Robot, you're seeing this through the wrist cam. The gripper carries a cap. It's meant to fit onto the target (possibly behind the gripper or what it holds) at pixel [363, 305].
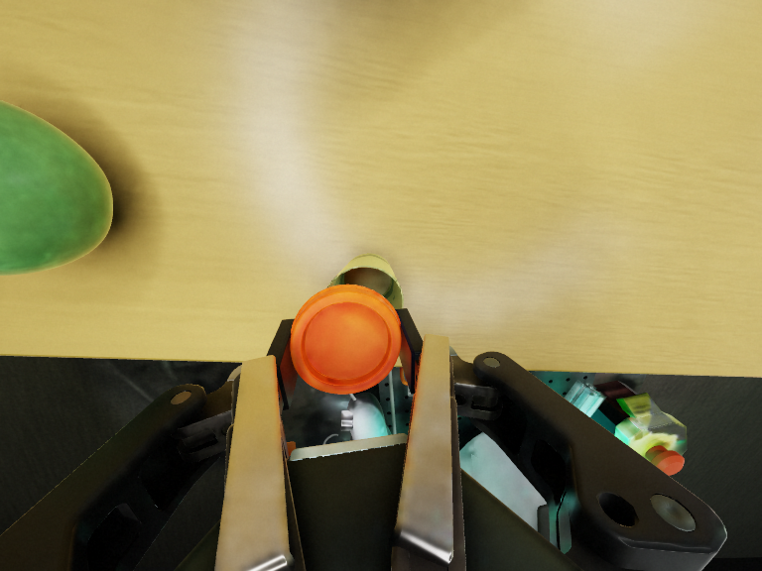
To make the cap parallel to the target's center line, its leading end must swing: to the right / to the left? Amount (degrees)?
Right, 1 degree
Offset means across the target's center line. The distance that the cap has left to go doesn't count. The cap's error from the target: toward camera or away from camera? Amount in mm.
Away from camera, 5.7 mm.
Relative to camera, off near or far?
Far
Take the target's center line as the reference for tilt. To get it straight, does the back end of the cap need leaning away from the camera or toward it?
Away from the camera
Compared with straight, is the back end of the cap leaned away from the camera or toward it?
Toward the camera
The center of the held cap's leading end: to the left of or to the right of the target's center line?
Left
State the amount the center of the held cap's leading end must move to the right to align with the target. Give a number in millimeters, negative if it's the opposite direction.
8.1
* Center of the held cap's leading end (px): [346, 338]
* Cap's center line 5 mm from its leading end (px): [346, 343]
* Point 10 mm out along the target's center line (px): [363, 313]
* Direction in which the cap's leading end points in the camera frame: [-0.10, -0.26, 0.96]
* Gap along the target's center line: 23.9 mm
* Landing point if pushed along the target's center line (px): [348, 314]
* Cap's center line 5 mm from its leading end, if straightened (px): [346, 344]
